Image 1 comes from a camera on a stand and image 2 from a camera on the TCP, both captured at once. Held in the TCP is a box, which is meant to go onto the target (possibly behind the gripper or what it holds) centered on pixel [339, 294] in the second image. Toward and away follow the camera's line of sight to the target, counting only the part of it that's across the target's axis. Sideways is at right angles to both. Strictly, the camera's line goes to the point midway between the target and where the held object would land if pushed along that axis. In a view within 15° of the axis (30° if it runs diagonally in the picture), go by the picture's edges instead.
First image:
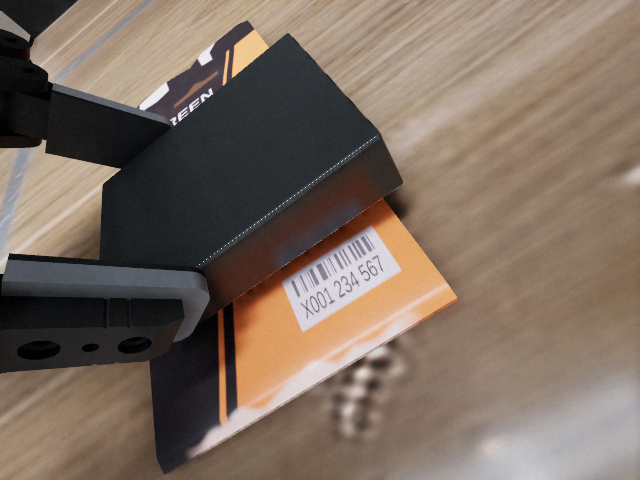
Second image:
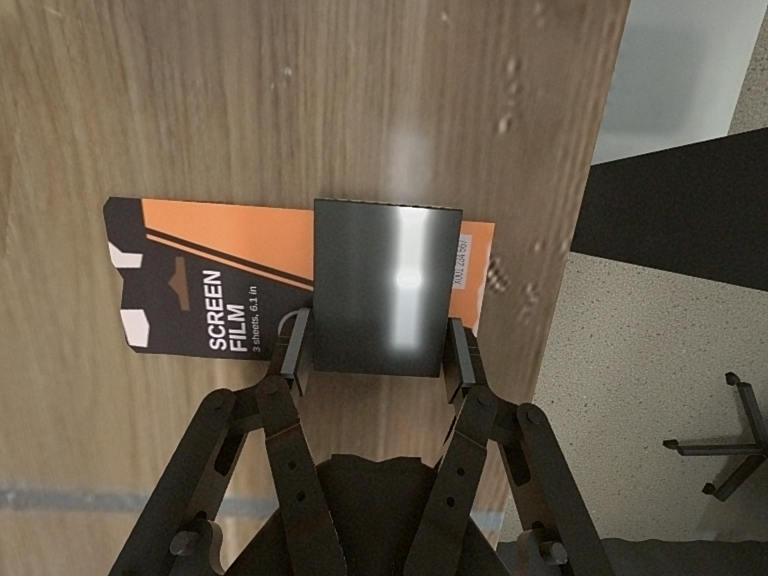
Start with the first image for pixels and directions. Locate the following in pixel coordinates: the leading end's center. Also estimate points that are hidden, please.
(243, 200)
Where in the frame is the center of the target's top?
(223, 182)
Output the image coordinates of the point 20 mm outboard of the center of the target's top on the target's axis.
(187, 149)
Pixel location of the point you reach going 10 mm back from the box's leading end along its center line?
(223, 183)
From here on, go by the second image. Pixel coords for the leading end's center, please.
(382, 286)
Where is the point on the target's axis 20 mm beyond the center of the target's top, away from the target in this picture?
(334, 305)
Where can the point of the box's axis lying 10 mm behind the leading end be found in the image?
(382, 291)
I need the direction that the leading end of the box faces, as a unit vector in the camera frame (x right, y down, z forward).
[-0.02, -0.28, 0.96]
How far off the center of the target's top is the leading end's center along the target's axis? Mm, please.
6.8 mm
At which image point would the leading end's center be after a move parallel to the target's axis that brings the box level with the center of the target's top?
(381, 283)
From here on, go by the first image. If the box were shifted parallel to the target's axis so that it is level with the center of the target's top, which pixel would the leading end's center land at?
(255, 210)
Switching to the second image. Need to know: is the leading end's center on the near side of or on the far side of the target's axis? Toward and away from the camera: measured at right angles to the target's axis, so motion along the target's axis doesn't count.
near side
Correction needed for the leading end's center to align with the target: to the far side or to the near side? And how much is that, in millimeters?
far side, 11.4 mm
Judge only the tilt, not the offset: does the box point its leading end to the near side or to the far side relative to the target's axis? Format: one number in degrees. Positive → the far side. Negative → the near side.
-1.4
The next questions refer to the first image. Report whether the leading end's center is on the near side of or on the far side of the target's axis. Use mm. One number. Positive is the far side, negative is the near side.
-25.4
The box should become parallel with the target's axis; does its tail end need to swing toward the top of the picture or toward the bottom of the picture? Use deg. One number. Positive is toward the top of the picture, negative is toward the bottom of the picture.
1.1
